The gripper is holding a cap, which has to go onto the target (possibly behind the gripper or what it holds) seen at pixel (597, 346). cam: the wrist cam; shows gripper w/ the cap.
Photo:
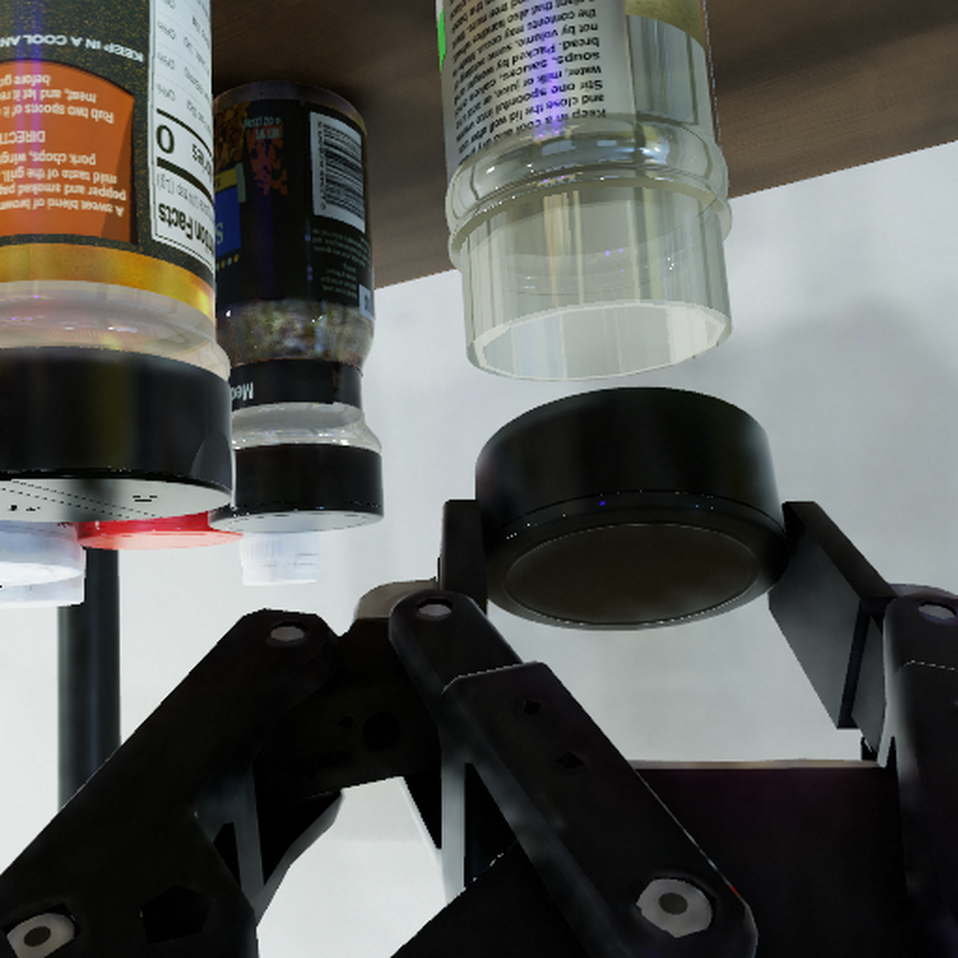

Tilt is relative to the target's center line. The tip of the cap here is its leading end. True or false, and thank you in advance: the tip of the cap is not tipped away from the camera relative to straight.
False

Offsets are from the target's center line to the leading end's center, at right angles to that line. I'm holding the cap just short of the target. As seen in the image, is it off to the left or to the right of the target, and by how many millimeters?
To the right, 2.2 mm

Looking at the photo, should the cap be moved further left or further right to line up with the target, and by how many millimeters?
Further left, 2.2 mm

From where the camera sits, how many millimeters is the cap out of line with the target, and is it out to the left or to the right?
2.2 mm, to the right

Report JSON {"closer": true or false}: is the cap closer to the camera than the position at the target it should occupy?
{"closer": true}

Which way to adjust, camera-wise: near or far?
Far.

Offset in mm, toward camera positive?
2.1 mm
